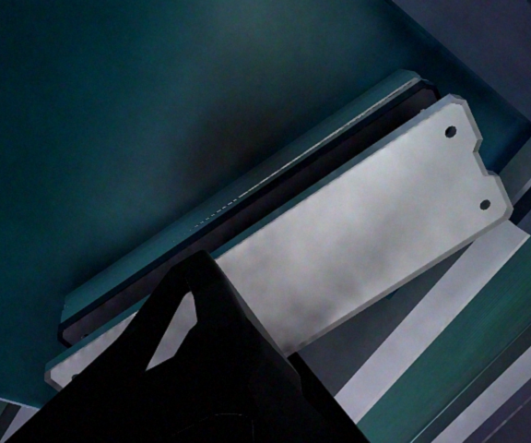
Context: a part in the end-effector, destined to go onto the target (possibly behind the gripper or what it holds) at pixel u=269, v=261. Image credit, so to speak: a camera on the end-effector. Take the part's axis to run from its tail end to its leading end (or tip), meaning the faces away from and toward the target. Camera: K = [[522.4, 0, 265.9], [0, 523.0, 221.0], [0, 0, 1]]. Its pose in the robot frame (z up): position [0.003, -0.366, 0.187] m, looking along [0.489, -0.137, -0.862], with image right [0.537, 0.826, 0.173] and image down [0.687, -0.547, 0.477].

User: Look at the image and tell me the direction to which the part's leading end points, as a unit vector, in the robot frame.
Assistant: [0.02, -0.02, -1.00]
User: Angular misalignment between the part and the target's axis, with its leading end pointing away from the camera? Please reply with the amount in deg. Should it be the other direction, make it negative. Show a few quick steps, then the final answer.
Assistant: If it were straight, the part would be seen about 38° from end-on
It's seen about 36° from end-on
Its tail end leans 38 - 36 = 2° toward the camera, so its leading end points away from the camera
Answer: 2
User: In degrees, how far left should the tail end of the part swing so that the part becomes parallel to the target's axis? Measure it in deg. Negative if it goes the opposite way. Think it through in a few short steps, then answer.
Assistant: Leading end at (277, 287)
10 mm back along its center line: (283, 303)
If it were straight, that would be at (283, 304)
The difference has a component of 0.3 px right
At about 2.99 px/mm, that's 0.3 / 2.99 = 0.1 mm
Its tail end leans asin(0.1 / 10) = 1° that way, so its leading end points left
Answer: 1
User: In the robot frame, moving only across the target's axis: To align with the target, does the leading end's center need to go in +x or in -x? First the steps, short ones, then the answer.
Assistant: Move right ≈ 0.0 mm, along [0.30, 0.95, 0.00]
Move away from the camera ≈ 0.8 mm, along [0.95, -0.30, 0.00]
x: 0.0 × 0.3 + 0.8 × 0.95 = 0.8 mm
Answer: +x
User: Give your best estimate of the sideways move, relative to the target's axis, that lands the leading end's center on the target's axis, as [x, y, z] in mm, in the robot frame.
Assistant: [0.8, -0.2, 0.0]
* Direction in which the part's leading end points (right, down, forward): [-0.18, -0.45, 0.87]
